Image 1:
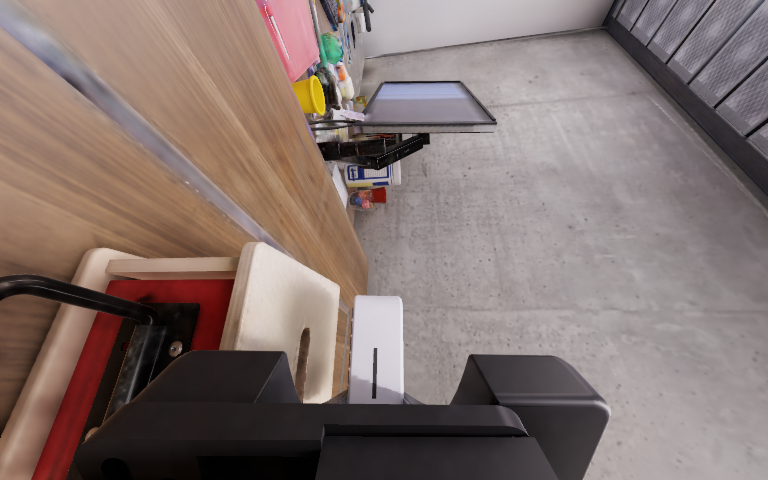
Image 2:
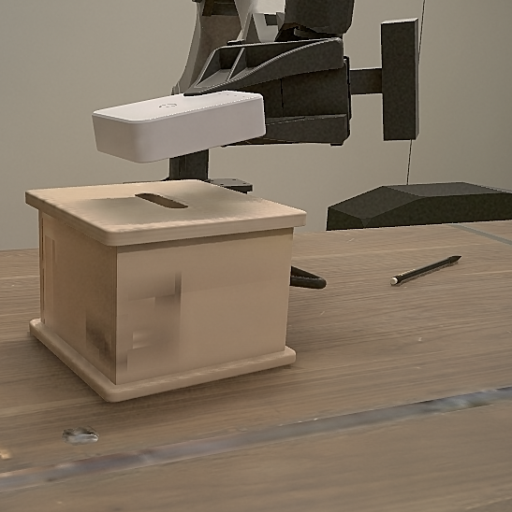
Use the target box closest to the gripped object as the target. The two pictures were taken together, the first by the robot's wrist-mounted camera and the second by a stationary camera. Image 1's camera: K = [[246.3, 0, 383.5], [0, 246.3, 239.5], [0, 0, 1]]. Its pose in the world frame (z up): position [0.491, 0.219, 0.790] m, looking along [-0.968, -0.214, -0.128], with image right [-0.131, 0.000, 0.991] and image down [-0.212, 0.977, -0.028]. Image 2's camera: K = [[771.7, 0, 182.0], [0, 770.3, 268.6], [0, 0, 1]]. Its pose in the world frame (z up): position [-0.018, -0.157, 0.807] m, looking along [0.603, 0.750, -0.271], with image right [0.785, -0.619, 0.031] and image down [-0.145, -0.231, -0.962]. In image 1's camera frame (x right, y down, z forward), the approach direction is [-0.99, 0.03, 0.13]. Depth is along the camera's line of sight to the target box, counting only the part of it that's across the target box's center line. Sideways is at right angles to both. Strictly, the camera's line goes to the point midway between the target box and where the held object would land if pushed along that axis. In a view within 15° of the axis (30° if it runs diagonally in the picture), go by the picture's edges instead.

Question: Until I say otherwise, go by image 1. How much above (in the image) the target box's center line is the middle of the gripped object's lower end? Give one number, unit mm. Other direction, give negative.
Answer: 8
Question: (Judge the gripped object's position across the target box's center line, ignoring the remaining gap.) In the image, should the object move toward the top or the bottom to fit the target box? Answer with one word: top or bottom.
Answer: bottom
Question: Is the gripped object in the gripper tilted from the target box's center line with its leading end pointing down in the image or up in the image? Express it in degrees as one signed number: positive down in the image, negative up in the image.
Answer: 1
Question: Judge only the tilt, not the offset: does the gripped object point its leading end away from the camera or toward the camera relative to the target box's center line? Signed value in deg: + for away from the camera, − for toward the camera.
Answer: -10
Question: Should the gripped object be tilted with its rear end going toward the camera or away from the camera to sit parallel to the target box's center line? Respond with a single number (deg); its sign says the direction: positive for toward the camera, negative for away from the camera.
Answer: 10
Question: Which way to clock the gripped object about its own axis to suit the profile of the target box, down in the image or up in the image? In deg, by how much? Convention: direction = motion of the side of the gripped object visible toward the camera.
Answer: 1° down
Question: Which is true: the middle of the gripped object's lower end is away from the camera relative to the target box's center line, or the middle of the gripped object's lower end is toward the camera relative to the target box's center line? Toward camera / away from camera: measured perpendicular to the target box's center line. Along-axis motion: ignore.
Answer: toward
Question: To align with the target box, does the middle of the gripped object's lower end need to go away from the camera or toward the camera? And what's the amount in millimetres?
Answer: 11 mm away
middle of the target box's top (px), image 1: (301, 371)
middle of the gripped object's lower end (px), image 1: (354, 361)
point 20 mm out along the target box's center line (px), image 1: (328, 372)
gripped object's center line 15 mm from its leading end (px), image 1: (376, 361)
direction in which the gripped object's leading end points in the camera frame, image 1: [-1.00, -0.03, -0.03]
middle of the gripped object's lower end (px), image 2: (180, 143)
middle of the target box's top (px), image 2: (160, 200)
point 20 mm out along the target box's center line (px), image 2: (161, 172)
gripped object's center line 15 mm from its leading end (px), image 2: (178, 121)
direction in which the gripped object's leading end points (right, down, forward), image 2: [0.12, 0.93, 0.35]
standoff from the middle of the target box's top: 41 mm
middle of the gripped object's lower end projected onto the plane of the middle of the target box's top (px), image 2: (178, 201)
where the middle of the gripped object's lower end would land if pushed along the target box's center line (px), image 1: (297, 359)
